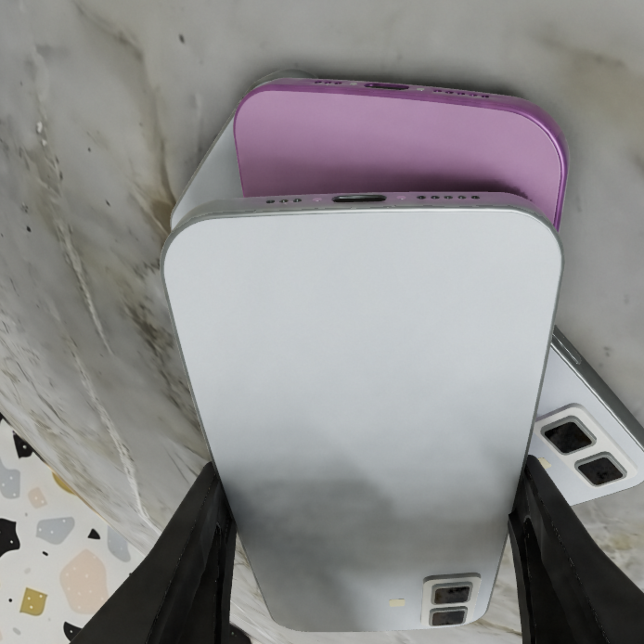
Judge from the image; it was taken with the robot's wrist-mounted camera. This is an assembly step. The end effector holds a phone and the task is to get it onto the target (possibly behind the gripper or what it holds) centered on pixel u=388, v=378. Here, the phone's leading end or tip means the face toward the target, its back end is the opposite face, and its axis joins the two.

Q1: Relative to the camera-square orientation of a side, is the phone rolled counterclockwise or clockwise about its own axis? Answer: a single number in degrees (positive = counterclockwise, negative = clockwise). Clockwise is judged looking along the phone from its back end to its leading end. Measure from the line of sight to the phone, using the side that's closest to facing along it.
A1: +1
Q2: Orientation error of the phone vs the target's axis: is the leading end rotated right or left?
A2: left
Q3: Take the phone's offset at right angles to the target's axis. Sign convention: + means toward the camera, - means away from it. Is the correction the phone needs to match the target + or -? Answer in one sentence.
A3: The correction is +.
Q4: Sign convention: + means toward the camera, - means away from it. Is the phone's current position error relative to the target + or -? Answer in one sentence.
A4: The error is -.
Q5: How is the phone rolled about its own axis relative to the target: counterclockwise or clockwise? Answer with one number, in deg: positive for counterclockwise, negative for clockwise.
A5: 0
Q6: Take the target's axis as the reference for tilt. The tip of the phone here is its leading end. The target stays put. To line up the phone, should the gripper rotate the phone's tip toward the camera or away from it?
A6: Rotate the tip 14° toward the camera.
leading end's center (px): (371, 481)
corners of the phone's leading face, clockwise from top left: (159, 201), (562, 191), (482, 607), (277, 614)
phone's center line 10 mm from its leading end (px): (372, 513)
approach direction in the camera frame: [0.34, -0.59, 0.73]
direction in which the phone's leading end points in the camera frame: [-0.07, -0.54, 0.84]
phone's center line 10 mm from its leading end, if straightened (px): (355, 513)
